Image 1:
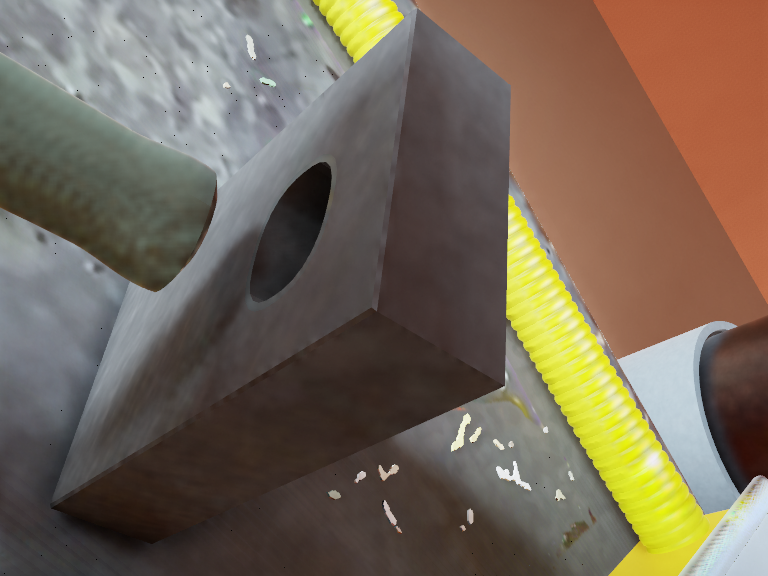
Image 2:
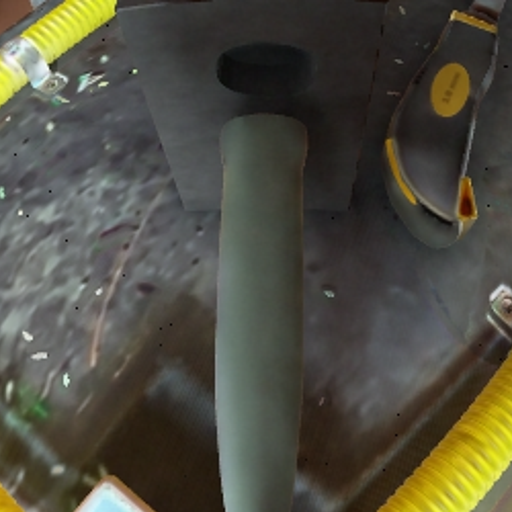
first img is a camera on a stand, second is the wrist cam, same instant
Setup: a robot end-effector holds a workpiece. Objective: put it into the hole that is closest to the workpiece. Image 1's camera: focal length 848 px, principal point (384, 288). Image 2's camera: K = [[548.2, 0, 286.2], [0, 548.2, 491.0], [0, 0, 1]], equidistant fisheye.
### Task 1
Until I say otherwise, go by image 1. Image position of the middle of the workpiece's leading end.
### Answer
(190, 235)
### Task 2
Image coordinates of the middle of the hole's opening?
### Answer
(290, 230)
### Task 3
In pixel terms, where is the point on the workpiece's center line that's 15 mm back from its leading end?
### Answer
(117, 194)
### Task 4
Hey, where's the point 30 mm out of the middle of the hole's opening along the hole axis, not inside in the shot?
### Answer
(140, 140)
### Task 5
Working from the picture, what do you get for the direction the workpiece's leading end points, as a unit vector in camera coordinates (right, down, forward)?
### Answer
[0.76, 0.45, 0.47]
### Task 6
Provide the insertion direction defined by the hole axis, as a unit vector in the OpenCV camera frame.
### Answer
[0.76, 0.46, 0.47]
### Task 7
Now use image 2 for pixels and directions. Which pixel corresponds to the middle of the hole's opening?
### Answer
(266, 70)
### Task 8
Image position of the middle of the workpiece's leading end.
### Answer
(265, 130)
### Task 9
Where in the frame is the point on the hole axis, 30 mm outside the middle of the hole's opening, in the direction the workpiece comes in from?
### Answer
(262, 145)
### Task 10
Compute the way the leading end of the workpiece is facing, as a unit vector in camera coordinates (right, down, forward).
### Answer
[0.01, -1.00, 0.03]
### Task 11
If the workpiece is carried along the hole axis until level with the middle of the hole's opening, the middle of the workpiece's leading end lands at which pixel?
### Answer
(266, 103)
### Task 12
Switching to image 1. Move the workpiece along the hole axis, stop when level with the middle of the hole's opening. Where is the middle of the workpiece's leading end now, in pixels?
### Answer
(243, 264)
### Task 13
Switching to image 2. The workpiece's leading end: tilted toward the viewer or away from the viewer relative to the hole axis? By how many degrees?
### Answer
0°
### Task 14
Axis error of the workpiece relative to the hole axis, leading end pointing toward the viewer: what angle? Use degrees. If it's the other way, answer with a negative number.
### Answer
0
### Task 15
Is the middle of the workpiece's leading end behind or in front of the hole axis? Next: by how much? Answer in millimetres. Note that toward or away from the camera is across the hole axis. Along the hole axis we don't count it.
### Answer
Behind, 15.5 mm
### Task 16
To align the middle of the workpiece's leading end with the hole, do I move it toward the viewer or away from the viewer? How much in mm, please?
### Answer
Toward, 15.5 mm
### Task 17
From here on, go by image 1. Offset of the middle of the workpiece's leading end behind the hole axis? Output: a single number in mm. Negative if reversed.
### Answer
12.0
